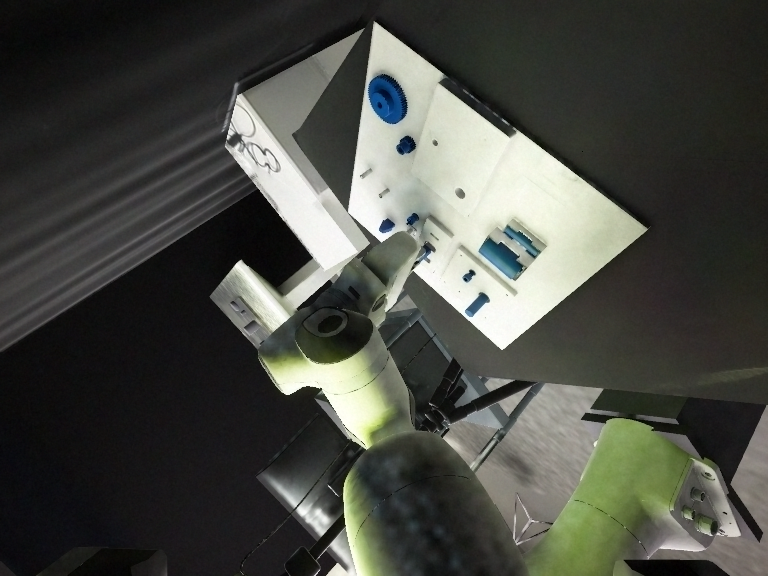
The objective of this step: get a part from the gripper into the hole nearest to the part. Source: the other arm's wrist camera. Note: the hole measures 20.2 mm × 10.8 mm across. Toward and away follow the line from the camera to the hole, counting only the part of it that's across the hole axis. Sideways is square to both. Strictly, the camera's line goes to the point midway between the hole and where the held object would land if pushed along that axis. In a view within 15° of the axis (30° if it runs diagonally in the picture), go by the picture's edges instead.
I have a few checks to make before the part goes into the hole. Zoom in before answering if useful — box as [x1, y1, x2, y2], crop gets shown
[390, 200, 490, 300]
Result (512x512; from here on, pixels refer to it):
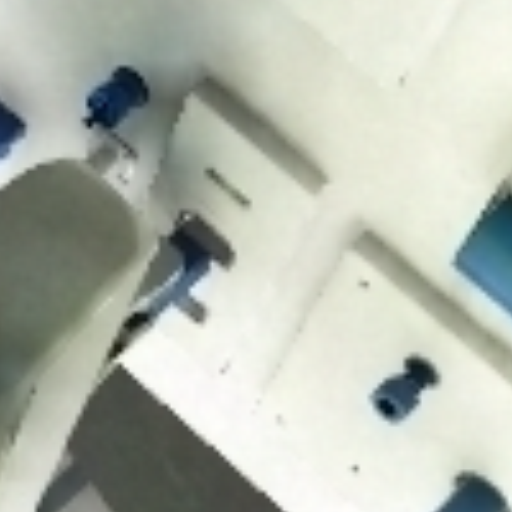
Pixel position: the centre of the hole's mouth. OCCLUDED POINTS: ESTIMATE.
(206, 238)
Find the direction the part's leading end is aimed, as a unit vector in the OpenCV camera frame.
[0.71, -0.56, 0.42]
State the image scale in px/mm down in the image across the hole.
3.2
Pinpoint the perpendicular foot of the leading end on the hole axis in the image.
(194, 249)
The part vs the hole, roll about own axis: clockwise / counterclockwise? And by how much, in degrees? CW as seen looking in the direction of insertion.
Can't tell exactly from this view: somewhere between 10 degrees clockwise and 34 degrees counterclockwise. I'd look again from closer, or from another side.
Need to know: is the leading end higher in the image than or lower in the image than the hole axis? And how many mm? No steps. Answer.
0 mm
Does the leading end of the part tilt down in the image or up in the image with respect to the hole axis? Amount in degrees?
Unclear from this view: probably between 9 degrees up and 19 degrees down. A closer look or another angle would help.
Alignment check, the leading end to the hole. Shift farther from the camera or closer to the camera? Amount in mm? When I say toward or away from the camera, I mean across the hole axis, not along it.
Hard to tell from this view: probably between 4 mm closer and 9 mm farther. A closer look or another angle would help.
